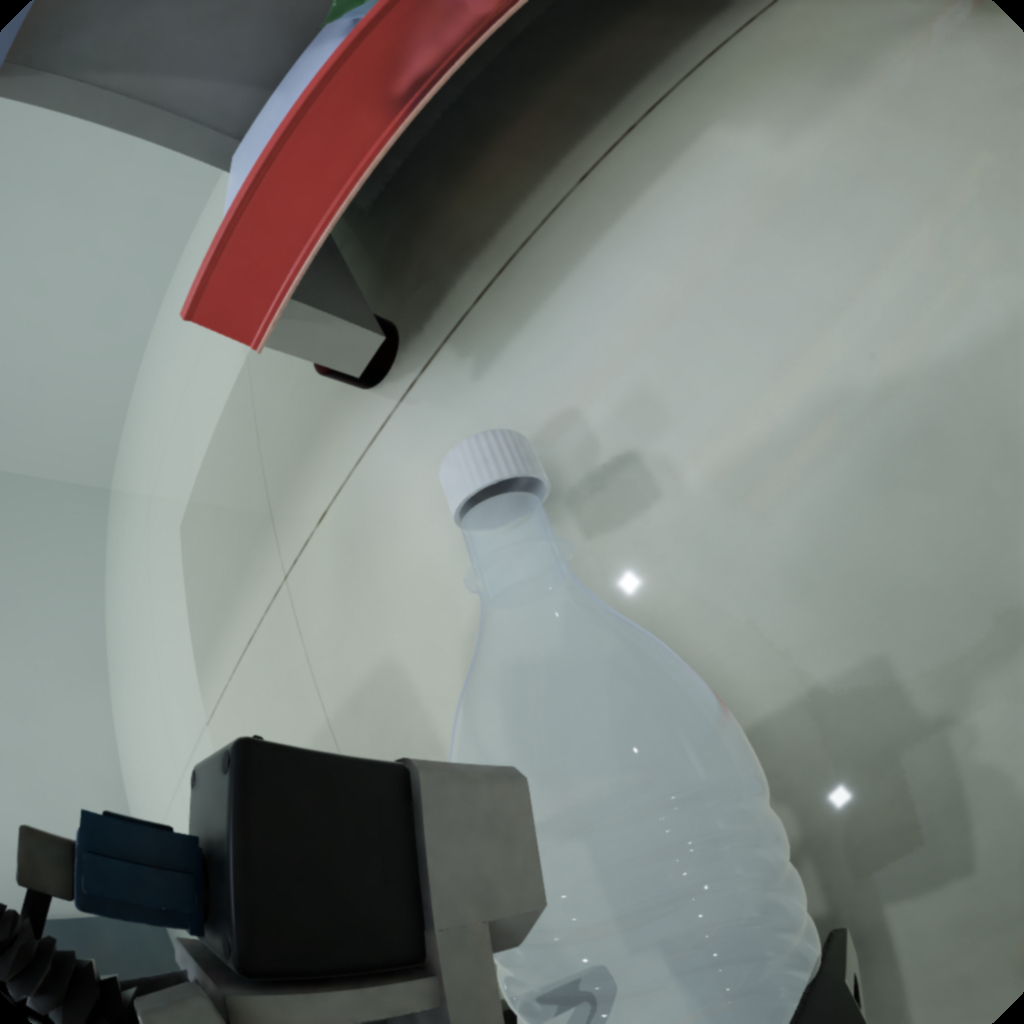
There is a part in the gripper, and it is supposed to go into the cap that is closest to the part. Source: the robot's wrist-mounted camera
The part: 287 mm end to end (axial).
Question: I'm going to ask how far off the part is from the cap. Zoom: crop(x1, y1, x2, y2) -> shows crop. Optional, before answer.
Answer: crop(220, 280, 690, 750)
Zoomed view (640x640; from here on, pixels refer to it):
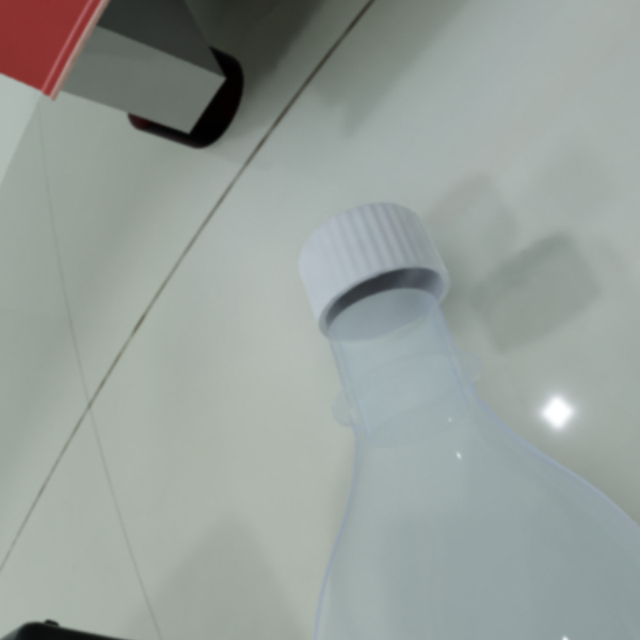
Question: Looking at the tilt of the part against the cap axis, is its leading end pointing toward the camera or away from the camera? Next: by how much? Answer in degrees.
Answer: Away, 3 deg
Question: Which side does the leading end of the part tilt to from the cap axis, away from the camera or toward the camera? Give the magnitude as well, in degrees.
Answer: Away, 3 deg
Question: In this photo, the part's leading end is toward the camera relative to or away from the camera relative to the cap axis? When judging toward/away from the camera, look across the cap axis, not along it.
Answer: Away
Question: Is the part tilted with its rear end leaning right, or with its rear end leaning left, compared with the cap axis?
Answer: Left
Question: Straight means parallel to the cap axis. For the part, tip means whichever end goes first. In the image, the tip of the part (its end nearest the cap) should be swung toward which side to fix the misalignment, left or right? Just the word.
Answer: left
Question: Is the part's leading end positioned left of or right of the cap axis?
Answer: Left
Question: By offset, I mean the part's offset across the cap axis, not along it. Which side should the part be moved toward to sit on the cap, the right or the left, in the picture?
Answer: right
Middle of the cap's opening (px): (385, 305)
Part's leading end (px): (383, 322)
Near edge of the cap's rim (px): (374, 276)
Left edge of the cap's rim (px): (326, 329)
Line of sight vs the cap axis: 63 deg
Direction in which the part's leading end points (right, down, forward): [-0.30, -0.83, 0.48]
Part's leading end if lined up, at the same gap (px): (388, 312)
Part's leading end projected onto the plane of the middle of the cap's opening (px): (380, 315)
